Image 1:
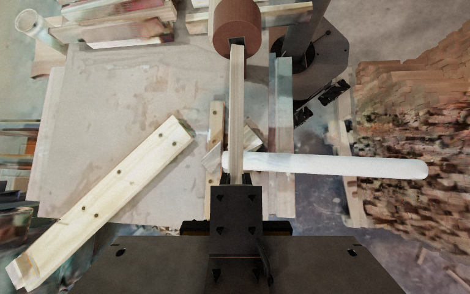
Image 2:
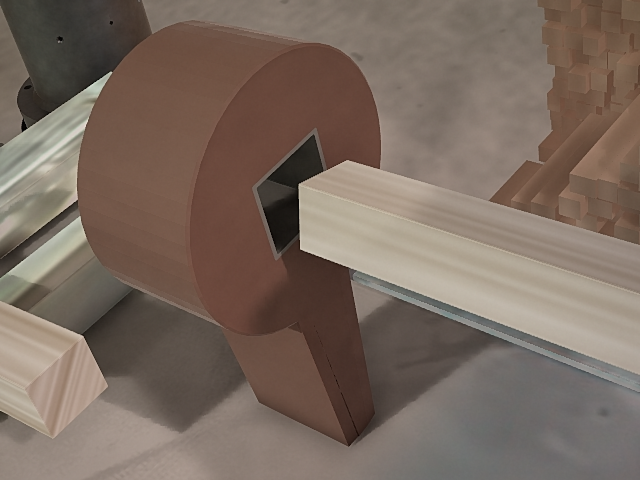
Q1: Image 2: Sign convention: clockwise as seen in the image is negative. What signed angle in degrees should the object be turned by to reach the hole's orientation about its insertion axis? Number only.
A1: 17.8
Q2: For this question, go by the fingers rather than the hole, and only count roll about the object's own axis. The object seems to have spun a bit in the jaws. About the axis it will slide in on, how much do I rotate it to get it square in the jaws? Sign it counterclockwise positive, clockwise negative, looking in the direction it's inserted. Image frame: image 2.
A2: 9.6°
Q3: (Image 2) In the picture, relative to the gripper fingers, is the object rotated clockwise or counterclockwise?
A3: It's rotated clockwise.
